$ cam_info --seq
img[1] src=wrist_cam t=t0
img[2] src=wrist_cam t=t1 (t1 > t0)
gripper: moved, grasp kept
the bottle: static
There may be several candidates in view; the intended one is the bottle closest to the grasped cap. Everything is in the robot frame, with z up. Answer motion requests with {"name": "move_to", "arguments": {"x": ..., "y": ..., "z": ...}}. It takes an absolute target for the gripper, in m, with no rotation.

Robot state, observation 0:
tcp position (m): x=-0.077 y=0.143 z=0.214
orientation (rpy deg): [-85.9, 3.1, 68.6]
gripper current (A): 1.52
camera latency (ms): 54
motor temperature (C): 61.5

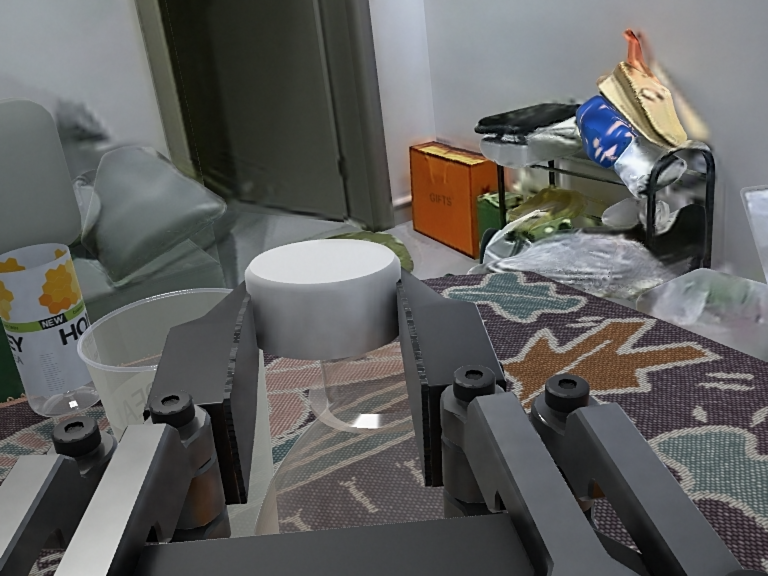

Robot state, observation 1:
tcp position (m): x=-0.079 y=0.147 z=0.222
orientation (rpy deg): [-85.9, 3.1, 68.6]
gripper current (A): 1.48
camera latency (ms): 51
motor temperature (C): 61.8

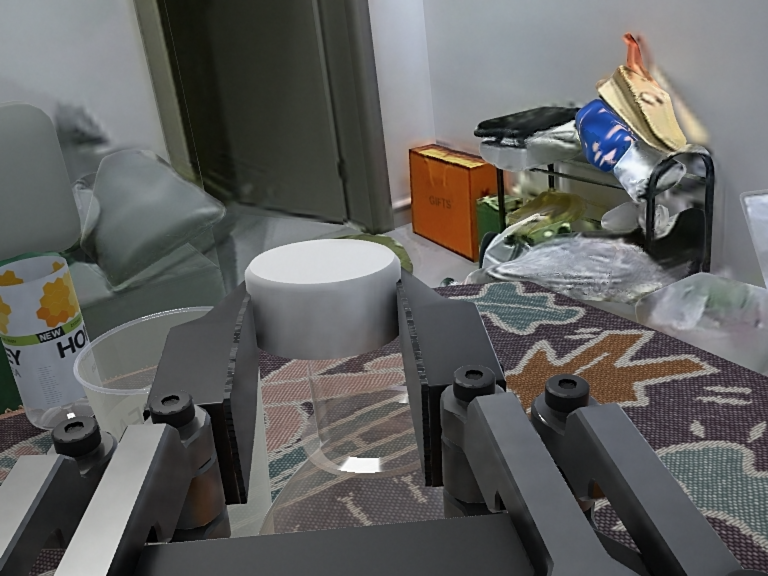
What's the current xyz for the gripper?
x=-0.079 y=0.147 z=0.222
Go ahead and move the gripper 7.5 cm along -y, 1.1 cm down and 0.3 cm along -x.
{"name": "move_to", "arguments": {"x": -0.082, "y": 0.072, "z": 0.211}}
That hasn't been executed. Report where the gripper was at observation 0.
x=-0.077 y=0.143 z=0.214
